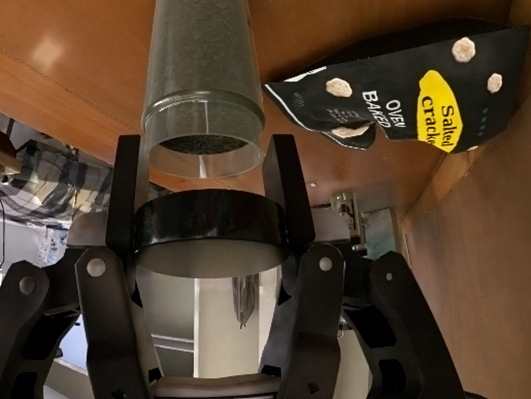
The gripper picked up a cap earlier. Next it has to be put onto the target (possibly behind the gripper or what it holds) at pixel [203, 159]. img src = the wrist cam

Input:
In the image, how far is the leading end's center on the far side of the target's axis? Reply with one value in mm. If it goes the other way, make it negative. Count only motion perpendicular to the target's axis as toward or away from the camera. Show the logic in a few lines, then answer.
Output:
Leading end at (209, 223), target at (203, 159)
Gap along the axis ≈ 22.5 mm
Pushed straight on, it lands at (209, 153)
Its miss has a component of 6.3 px toward the camera
Scale that way ≈ 1.18 px/mm
Offset = 6.3 / 1.18 = 5.3 mm
=> -5.3

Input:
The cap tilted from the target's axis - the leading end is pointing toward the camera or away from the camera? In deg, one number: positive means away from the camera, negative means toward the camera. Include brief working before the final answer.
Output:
If it were straight, the cap would be seen about 80° from end-on
It's seen about 68° from end-on
Its tail end leans 80 - 68 = 12° toward the camera, so its leading end points away from the camera
=> 12

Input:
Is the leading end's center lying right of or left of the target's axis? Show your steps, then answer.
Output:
Leading end at (209, 223), target at (203, 159)
Gap along the axis ≈ 22.5 mm
Pushed straight on, it lands at (209, 153)
Its miss has a component of 5.7 px right
Scale that way ≈ 3.05 px/mm
Offset = 5.7 / 3.05 = 1.9 mm
=> right
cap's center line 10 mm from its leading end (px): (210, 255)
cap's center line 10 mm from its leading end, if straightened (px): (210, 256)
